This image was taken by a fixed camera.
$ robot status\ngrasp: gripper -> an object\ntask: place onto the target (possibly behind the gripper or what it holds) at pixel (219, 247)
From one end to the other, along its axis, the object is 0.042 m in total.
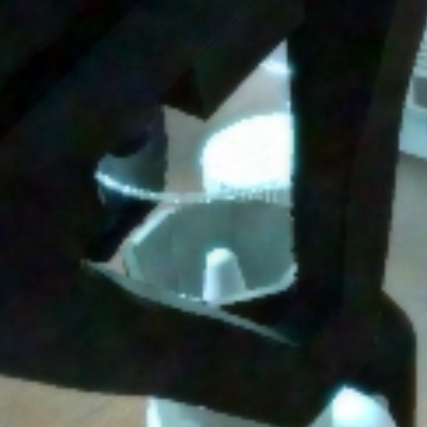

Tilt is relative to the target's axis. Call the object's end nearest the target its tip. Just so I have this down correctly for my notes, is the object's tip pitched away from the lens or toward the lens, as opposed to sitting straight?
Away
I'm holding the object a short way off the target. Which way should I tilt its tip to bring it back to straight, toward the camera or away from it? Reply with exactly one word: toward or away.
toward
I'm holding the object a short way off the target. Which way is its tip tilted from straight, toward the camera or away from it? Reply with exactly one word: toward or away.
away
